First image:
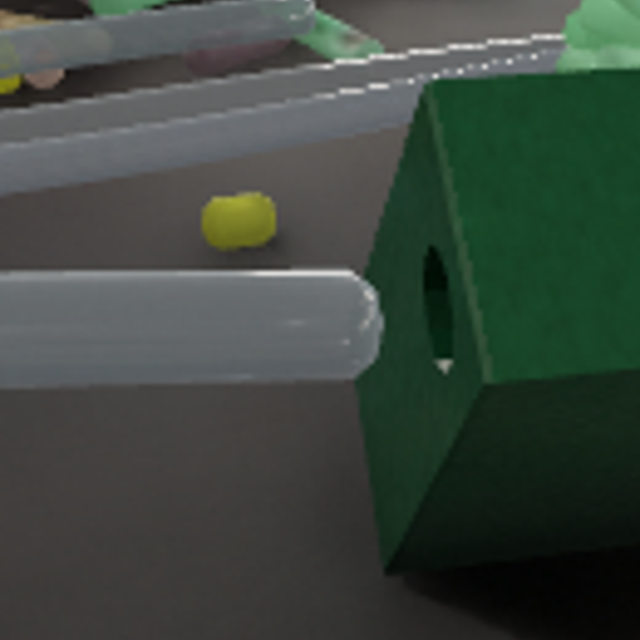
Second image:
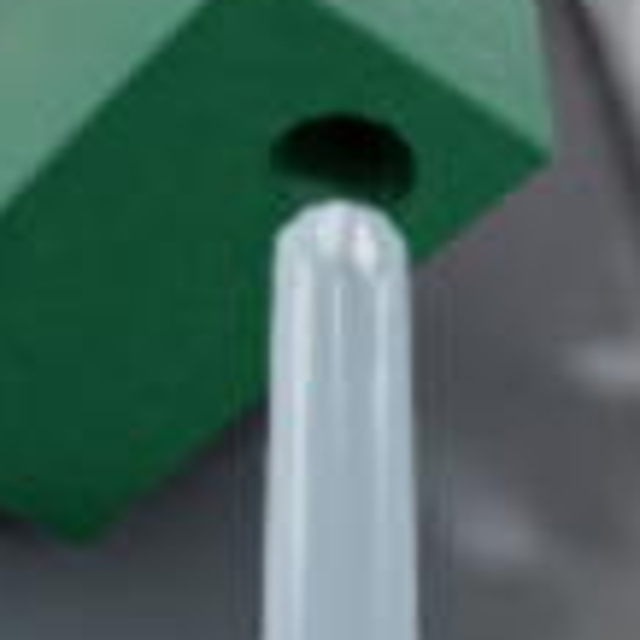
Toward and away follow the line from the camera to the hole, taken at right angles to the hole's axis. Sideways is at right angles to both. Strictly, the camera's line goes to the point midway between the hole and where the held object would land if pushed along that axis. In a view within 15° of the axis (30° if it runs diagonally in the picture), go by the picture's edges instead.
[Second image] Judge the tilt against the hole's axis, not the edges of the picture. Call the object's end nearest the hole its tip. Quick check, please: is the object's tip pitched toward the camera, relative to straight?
No

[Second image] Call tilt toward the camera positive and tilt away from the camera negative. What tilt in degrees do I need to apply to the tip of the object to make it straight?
+4°

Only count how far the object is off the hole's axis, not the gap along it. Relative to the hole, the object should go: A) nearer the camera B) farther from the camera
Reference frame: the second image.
A

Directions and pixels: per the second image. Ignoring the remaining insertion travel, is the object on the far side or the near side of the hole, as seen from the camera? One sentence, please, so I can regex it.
It is on the far side.

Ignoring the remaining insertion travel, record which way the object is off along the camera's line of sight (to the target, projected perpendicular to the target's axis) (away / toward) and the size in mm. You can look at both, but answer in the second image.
Away, 0.8 mm
